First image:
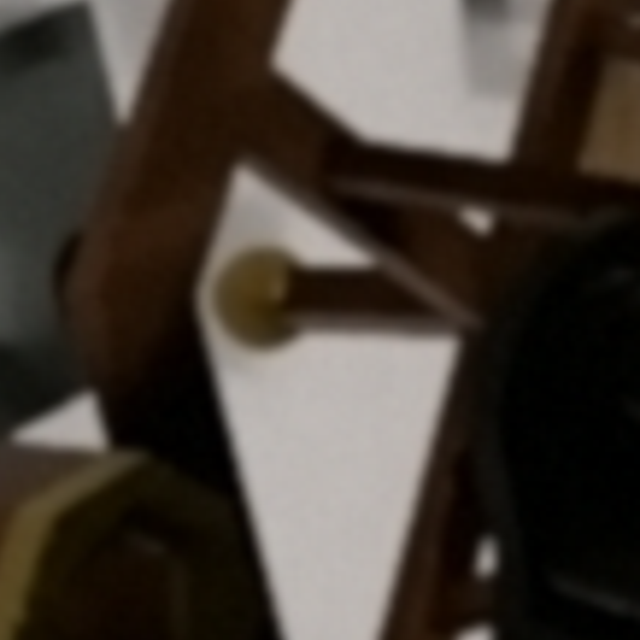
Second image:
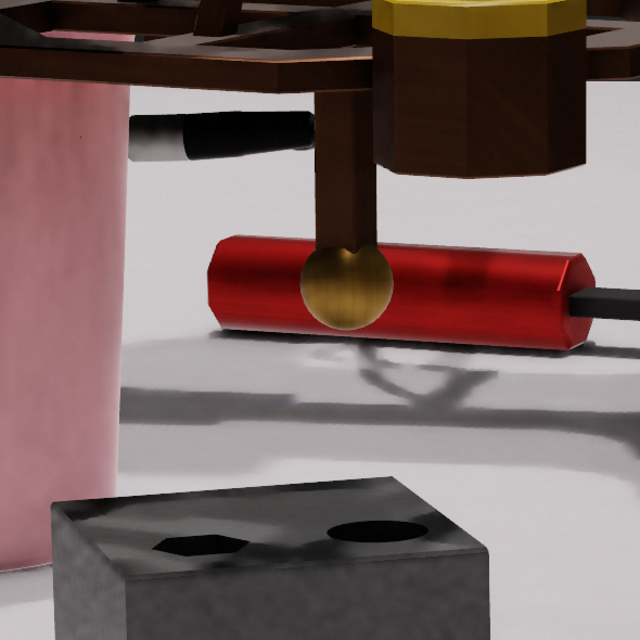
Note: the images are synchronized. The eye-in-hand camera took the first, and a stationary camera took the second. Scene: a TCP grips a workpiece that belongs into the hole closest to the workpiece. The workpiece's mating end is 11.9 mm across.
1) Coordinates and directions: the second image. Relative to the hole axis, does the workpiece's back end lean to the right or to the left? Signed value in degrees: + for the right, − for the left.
0.8
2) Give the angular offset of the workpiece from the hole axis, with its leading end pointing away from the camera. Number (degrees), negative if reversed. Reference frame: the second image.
-1.1
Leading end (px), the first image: (226, 297)
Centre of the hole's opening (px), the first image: (93, 277)
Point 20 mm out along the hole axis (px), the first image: (204, 282)
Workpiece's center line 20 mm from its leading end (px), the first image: (360, 300)
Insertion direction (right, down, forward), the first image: [-0.75, 0.01, 0.66]
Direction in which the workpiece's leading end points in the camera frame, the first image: [-0.76, 0.03, 0.65]
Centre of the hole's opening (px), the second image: (377, 531)
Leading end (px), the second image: (347, 329)
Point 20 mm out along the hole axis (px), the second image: (374, 380)
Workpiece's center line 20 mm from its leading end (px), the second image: (345, 175)
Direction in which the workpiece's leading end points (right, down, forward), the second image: [0.01, 0.98, 0.19]
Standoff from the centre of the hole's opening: 26.9 mm
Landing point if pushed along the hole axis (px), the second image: (351, 533)
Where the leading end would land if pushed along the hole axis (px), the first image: (73, 288)
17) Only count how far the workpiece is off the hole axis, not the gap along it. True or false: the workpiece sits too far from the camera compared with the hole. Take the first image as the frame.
False
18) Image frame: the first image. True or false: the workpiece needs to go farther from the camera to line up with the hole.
True
